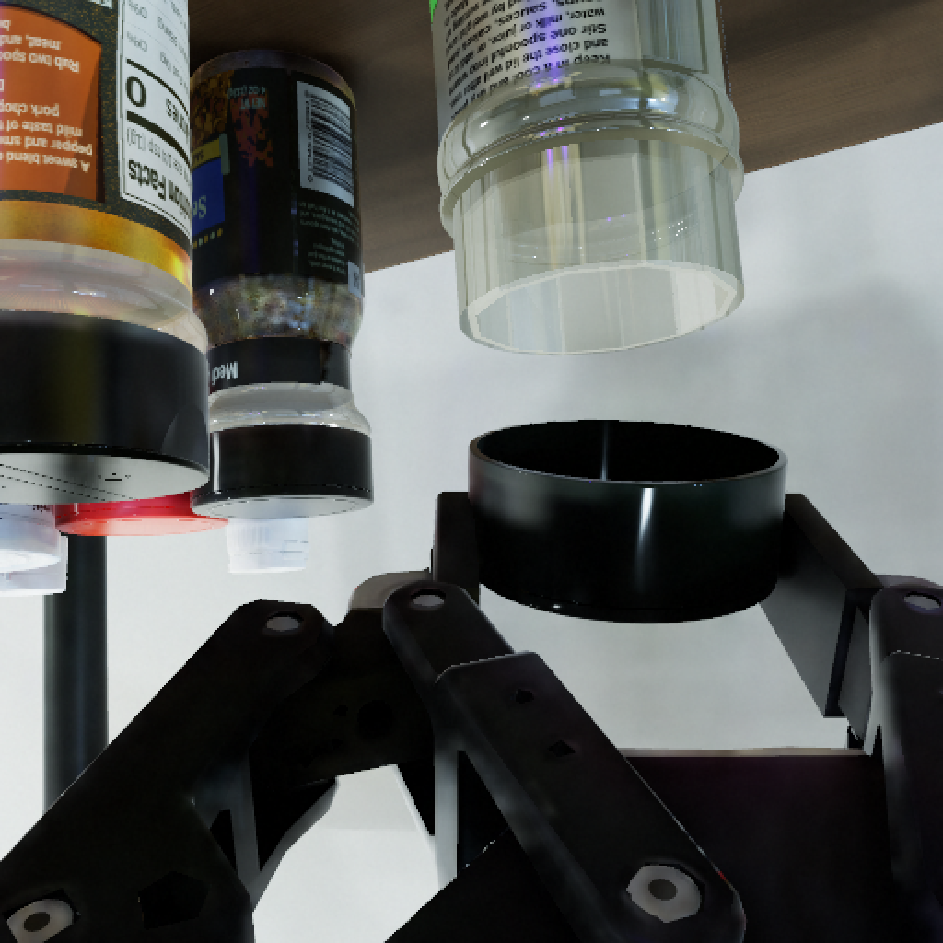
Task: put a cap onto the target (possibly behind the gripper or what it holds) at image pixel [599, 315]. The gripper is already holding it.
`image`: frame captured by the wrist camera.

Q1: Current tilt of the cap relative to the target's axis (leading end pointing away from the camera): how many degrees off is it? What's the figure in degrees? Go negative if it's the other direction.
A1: -21.7
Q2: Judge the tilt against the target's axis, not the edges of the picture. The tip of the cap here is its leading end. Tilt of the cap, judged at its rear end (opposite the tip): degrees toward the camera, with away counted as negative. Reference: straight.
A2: -21.7°
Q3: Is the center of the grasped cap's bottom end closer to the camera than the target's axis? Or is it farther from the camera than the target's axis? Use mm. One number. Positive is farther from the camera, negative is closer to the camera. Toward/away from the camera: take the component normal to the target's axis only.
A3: -2
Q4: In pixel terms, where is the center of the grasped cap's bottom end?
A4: [624, 446]
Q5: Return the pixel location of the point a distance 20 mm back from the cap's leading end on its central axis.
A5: [619, 556]
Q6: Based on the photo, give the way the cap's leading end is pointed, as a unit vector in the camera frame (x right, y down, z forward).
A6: [0.01, -0.97, -0.23]
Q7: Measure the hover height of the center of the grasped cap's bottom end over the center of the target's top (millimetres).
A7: 25 mm
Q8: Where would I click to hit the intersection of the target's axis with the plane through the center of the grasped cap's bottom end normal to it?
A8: [611, 449]
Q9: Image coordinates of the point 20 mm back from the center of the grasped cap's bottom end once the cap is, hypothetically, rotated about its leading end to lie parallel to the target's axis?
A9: [634, 561]
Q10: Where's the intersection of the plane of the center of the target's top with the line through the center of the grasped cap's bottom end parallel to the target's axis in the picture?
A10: [611, 310]
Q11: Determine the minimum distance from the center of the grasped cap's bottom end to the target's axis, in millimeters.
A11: 3 mm
